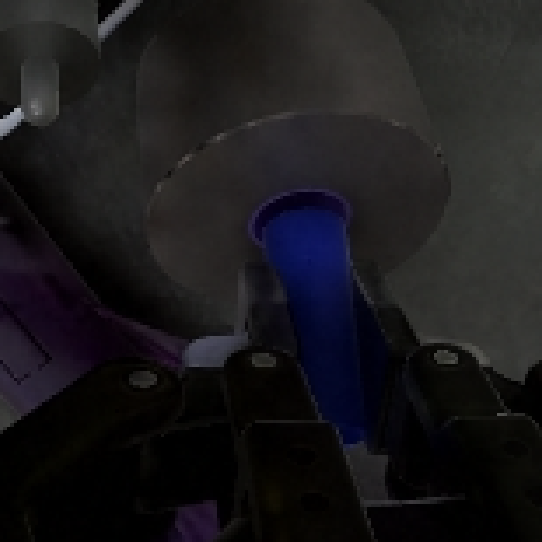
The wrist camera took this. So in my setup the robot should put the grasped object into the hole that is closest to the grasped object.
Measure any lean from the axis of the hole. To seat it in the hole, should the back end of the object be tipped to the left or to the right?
right
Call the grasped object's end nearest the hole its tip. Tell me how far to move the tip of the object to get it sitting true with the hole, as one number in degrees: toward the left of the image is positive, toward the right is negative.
4°
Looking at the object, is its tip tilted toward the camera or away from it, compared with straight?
toward
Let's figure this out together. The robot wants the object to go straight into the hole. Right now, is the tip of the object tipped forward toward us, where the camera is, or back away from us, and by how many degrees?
Forward toward us, 4 degrees.
